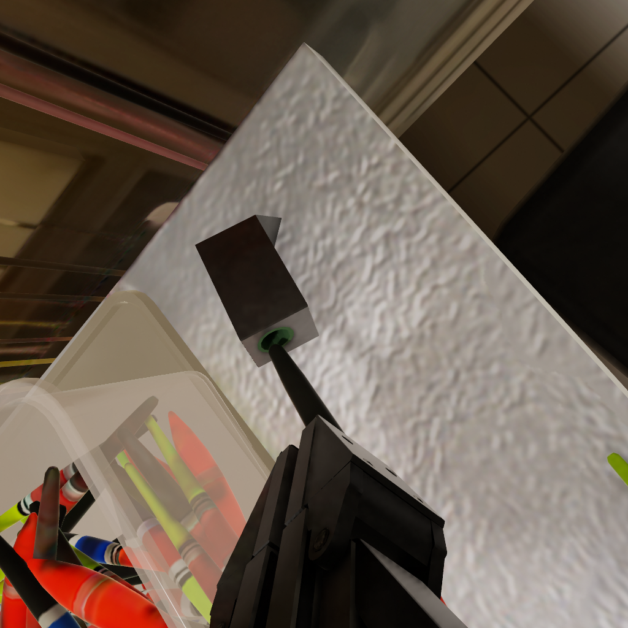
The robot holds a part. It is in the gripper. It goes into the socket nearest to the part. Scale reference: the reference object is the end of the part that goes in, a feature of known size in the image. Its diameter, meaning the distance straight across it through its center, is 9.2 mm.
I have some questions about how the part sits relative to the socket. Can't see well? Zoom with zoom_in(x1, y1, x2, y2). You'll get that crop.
zoom_in(230, 310, 360, 440)
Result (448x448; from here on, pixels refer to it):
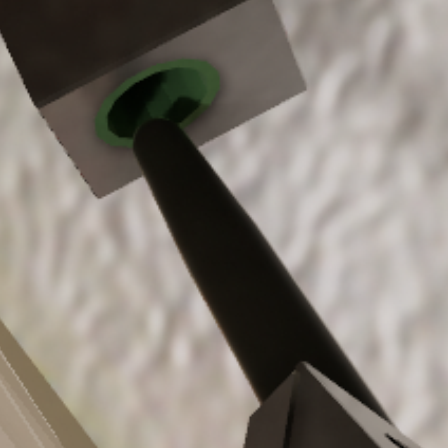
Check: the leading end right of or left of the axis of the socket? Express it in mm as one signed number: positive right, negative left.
-1.8
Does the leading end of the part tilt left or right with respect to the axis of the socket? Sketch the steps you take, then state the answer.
Leading end at (149, 128)
20 mm back along its center line: (247, 286)
If it were straight, that would be at (234, 294)
The difference has a component of 15.3 px right
At about 10.86 px/mm, that's 15.3 / 10.86 = 1.4 mm
Its tail end leans asin(1.4 / 20) = 4° that way, so its leading end points left
So: Left
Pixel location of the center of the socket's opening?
(157, 103)
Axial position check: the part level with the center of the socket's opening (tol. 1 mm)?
Yes
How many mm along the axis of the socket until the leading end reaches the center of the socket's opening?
0.8 mm
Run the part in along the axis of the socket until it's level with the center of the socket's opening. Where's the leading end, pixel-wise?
(146, 122)
